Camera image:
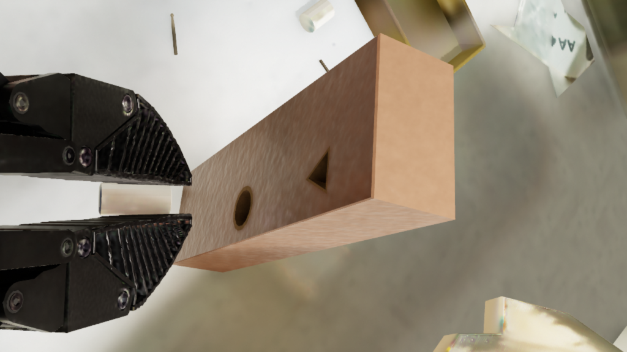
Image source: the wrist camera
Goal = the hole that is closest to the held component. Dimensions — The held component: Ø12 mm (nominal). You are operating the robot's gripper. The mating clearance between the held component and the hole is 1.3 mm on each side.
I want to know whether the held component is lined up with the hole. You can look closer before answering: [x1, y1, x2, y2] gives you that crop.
[80, 70, 350, 340]
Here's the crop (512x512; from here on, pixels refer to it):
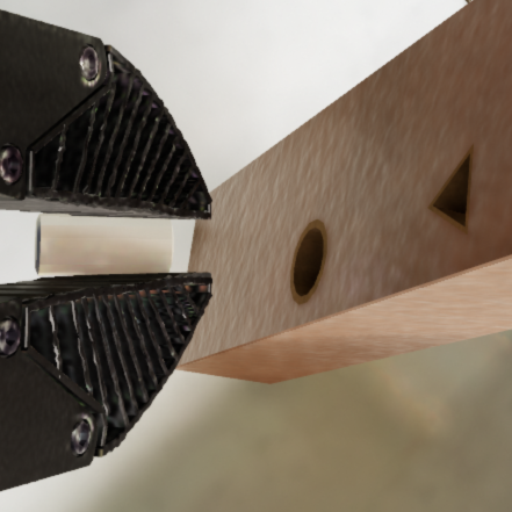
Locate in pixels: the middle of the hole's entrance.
(308, 261)
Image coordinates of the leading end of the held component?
(169, 245)
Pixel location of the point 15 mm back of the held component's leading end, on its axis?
(91, 244)
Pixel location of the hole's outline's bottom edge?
(300, 296)
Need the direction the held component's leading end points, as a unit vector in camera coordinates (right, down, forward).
[0.91, 0.03, 0.42]
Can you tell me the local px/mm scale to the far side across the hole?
1.8
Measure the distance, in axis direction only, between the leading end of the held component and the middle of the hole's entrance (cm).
2.63
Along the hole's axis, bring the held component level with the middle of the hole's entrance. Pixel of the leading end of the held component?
(289, 270)
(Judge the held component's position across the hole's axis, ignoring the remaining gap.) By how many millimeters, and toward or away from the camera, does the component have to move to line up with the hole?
9.5 mm toward the camera.
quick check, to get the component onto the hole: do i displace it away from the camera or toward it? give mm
toward the camera, 9.5 mm
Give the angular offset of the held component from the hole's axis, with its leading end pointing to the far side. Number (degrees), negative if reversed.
-4
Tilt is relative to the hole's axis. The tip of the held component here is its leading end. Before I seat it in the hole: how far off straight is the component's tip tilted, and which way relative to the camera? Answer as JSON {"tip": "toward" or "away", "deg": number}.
{"tip": "toward", "deg": 4}
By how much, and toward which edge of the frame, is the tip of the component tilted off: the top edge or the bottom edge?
12° toward the top edge
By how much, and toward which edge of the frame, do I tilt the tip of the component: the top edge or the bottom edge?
12° toward the bottom edge
